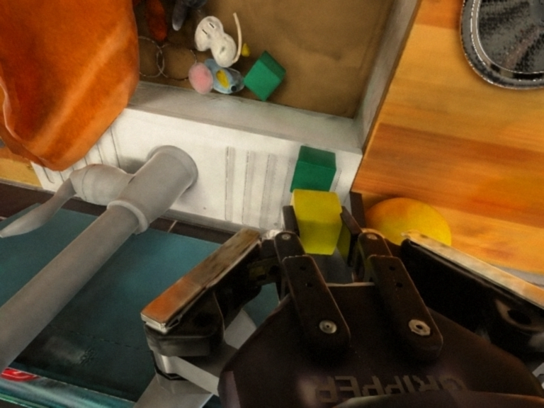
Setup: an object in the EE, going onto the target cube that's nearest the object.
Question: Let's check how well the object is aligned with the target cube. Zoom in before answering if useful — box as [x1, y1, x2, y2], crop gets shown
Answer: [240, 130, 380, 270]
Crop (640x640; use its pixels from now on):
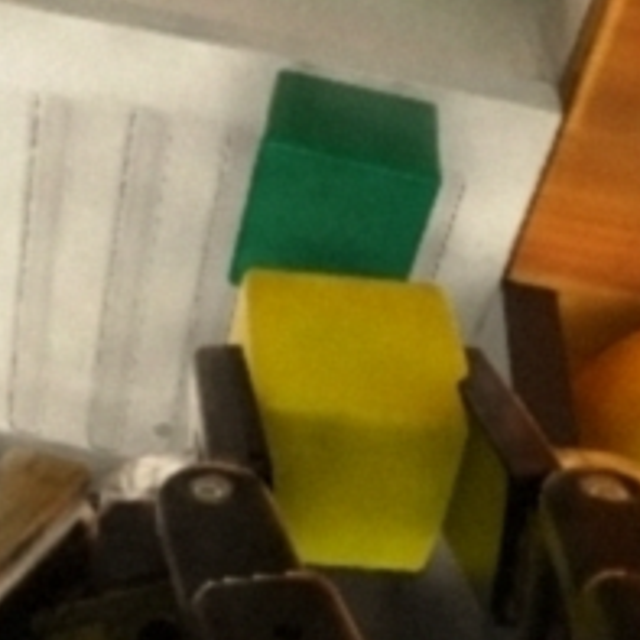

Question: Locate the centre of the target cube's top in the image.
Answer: (330, 238)

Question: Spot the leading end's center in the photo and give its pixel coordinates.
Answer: (323, 349)

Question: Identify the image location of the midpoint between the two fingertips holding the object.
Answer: (335, 398)

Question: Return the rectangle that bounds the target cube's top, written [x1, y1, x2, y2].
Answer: [224, 139, 446, 328]

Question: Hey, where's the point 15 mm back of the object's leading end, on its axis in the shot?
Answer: (335, 420)

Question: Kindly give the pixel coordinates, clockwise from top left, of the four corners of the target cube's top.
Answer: (262, 139), (446, 182), (392, 328), (224, 288)

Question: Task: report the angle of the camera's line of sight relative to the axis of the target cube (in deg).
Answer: 32

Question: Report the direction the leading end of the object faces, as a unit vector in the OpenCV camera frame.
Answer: [0.00, -0.66, 0.75]

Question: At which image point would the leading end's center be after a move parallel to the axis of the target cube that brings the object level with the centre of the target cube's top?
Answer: (332, 257)

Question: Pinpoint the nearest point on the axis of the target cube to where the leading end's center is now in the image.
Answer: (320, 329)

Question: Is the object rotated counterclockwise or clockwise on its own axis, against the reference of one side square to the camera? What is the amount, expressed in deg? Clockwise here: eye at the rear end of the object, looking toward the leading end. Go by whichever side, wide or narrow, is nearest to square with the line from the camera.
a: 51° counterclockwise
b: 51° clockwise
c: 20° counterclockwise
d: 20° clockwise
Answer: d

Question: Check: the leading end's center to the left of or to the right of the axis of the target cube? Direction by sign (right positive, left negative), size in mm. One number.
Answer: +0.7

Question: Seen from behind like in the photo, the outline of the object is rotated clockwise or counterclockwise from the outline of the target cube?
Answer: counterclockwise

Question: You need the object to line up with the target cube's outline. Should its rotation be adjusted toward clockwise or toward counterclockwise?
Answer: It should be adjusted toward clockwise.

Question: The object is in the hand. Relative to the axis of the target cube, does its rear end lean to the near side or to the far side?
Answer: Far side

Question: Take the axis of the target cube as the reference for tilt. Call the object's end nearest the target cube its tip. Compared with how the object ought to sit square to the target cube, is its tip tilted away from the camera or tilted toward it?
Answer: Toward it

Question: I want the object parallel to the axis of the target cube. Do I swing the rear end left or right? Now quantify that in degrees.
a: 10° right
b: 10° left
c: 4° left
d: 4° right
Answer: b

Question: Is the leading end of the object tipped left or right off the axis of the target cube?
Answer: Left

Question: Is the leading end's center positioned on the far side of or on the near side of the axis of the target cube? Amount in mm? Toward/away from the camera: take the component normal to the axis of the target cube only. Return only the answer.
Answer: 3.7 mm to the far side

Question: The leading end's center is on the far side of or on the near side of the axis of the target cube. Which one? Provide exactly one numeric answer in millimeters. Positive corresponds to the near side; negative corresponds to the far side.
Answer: -3.7
